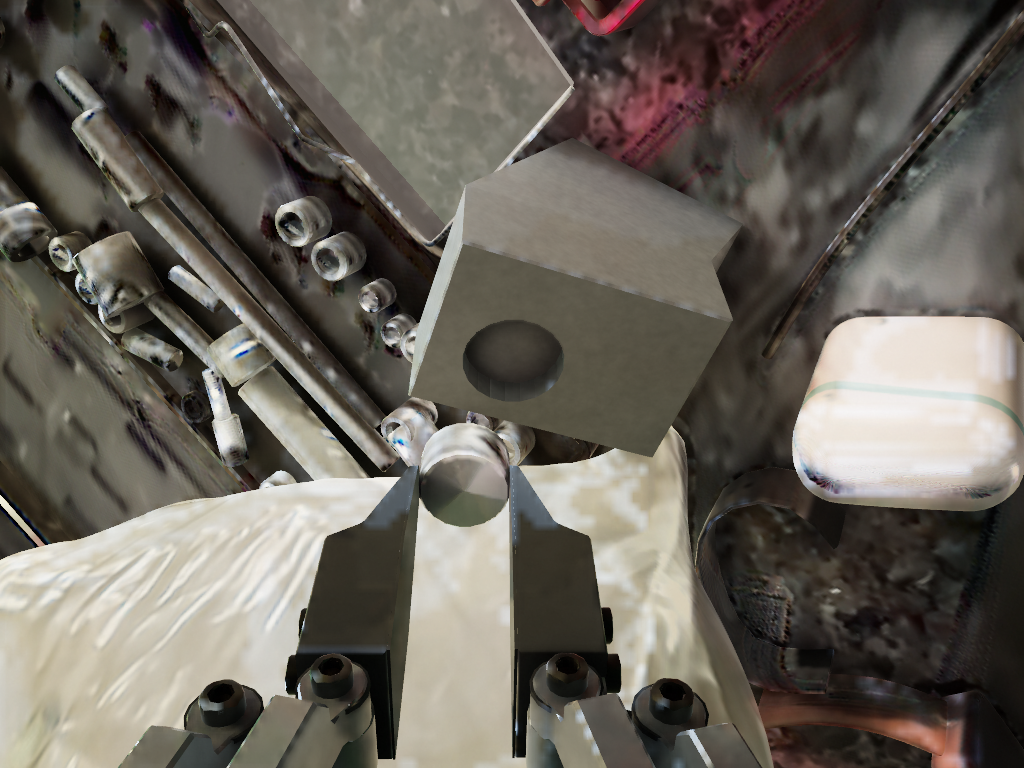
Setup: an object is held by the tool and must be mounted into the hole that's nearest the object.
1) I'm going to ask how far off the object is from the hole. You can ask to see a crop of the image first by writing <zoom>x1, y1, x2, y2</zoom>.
<zoom>270, 210, 630, 570</zoom>
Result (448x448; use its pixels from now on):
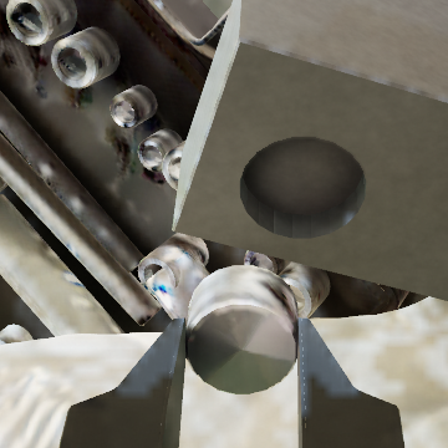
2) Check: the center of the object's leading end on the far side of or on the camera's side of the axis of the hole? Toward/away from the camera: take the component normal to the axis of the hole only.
far side
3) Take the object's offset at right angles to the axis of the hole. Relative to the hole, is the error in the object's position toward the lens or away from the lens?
Away from the lens
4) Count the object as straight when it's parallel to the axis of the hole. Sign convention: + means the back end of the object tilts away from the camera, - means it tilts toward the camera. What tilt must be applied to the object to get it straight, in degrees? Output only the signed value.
+11
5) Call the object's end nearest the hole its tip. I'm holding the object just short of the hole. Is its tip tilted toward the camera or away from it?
Away from the camera.
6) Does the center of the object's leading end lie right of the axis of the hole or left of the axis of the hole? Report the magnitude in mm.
10.0 mm left
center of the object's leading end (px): (243, 309)
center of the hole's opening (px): (302, 189)
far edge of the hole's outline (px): (301, 239)
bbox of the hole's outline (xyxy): [239, 136, 365, 238]
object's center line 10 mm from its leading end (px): (242, 343)
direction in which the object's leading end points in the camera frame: [-0.02, -0.46, 0.89]
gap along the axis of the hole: 24.1 mm
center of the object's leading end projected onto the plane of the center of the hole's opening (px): (247, 221)
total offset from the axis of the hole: 12.5 mm
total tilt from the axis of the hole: 11°
